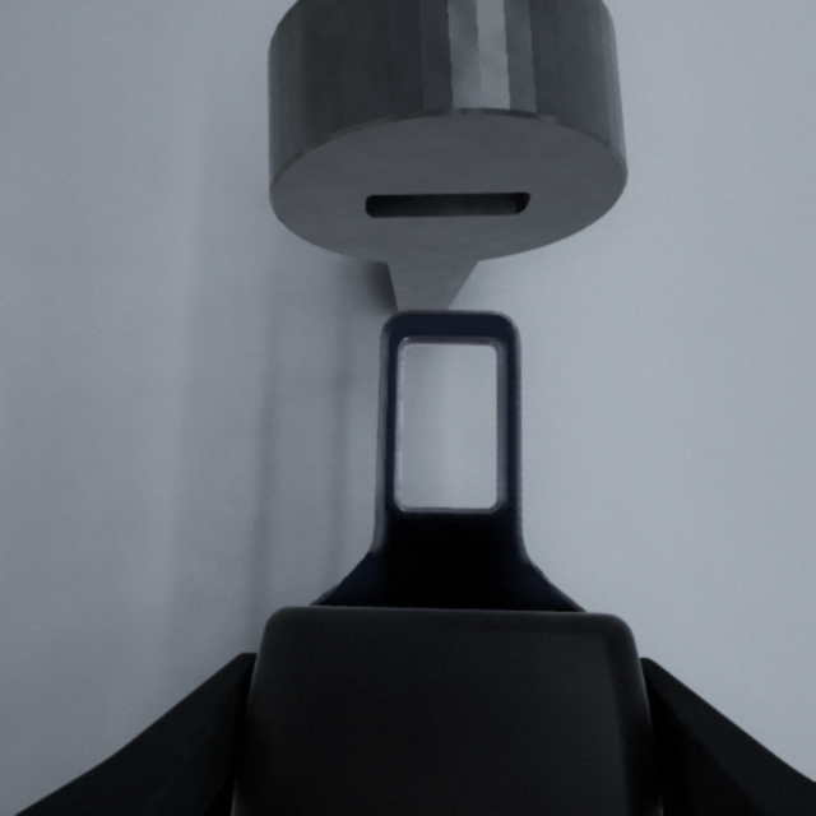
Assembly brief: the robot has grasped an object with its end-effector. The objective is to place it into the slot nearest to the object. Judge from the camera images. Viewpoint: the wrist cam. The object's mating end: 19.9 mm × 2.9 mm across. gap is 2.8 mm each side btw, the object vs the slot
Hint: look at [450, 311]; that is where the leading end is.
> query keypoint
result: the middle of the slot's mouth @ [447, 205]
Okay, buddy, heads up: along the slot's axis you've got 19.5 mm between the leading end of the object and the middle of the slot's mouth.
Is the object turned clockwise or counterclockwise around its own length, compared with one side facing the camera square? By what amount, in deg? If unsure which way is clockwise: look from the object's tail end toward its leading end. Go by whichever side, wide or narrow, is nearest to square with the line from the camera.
Clockwise, 1°
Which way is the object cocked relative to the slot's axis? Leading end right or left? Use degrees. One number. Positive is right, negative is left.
3
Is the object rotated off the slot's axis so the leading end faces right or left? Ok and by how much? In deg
Right, 3°
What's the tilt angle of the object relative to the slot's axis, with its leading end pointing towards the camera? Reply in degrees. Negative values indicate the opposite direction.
-3
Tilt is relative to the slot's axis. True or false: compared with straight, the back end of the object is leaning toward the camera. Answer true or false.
true
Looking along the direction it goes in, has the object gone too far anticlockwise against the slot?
Yes
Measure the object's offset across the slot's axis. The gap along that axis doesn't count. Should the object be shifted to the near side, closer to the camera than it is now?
No
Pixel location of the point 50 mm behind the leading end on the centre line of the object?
[446, 679]
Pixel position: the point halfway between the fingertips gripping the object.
[443, 690]
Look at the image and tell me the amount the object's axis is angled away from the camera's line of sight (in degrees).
71°
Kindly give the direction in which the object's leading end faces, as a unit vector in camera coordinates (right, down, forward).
[0.02, -0.98, 0.21]
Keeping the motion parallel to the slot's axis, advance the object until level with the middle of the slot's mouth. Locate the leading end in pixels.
[444, 183]
